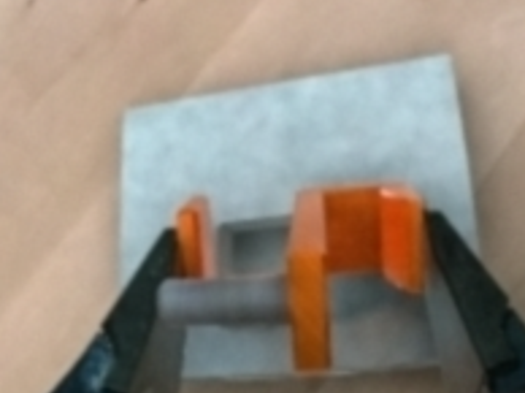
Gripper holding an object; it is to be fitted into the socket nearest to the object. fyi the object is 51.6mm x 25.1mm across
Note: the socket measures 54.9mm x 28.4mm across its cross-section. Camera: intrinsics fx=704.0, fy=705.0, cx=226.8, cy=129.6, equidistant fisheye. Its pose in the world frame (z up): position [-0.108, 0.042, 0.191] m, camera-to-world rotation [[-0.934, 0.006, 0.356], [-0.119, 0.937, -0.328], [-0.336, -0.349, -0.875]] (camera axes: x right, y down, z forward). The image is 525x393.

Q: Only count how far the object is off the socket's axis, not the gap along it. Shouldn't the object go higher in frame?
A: No
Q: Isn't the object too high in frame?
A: Yes
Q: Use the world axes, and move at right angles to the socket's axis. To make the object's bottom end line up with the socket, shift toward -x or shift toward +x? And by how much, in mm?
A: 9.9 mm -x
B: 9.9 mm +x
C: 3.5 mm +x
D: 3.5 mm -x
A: D
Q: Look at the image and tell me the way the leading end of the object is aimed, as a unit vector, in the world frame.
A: [0.24, -0.41, -0.88]
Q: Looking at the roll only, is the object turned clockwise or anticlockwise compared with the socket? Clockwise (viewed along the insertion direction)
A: clockwise
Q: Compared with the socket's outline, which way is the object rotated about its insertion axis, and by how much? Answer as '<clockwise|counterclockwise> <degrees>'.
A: clockwise 3
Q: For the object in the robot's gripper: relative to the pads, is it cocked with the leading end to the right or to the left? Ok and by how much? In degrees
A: 0°
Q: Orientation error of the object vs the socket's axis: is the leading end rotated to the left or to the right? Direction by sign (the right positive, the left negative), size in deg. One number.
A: -11
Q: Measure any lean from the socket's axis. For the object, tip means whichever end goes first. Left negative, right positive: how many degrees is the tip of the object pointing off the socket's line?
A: -11°
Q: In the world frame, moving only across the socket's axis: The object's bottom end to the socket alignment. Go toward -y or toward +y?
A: +y
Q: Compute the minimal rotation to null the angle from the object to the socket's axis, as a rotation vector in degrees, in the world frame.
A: [25, 14, 0]
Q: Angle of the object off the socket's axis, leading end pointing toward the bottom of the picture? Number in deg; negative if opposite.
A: -26
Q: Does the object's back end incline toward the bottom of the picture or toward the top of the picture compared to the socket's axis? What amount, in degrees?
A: down, 26°
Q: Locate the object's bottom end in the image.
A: [300, 240]
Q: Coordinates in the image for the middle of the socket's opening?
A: [322, 265]
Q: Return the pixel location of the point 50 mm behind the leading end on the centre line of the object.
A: [294, 308]
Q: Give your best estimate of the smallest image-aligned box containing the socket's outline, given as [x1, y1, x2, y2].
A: [218, 197, 434, 328]
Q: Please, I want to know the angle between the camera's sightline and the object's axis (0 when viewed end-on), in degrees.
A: 13°
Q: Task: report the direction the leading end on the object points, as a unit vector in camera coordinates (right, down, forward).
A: [0.12, -0.08, 0.99]
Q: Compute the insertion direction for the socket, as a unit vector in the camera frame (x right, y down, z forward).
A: [0.34, 0.35, 0.87]
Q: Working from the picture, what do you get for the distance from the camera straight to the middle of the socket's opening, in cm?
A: 17.6 cm
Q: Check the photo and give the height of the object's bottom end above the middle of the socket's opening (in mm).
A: 10.3 mm
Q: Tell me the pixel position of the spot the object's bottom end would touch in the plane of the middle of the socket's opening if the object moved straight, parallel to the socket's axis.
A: [310, 248]
